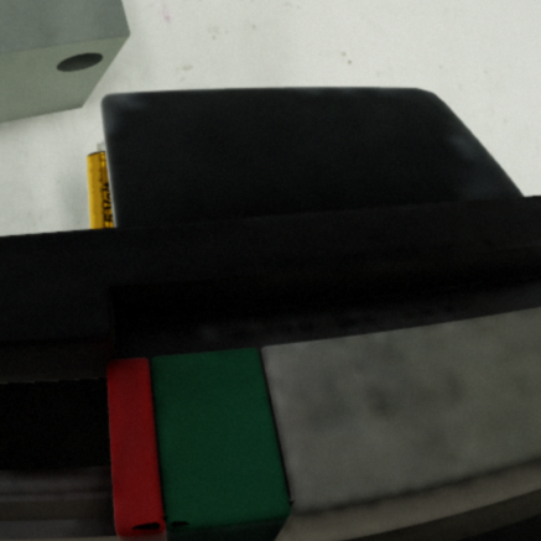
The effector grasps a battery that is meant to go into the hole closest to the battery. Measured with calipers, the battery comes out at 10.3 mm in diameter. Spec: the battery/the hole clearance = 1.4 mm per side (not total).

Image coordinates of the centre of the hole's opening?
(79, 62)
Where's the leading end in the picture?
(104, 154)
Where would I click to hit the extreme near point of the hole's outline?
(77, 54)
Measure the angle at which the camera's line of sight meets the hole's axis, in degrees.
71
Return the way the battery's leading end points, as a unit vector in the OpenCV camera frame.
[-0.07, -0.99, 0.11]
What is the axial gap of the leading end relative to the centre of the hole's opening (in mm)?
26
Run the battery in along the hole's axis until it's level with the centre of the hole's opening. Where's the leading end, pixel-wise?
(82, 64)
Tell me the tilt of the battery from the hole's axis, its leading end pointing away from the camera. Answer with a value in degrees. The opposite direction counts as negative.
5
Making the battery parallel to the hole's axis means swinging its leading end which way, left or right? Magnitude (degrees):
10° left
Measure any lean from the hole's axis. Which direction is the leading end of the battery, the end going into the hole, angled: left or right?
right
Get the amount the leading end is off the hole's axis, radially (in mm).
3
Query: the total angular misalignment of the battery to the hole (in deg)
11
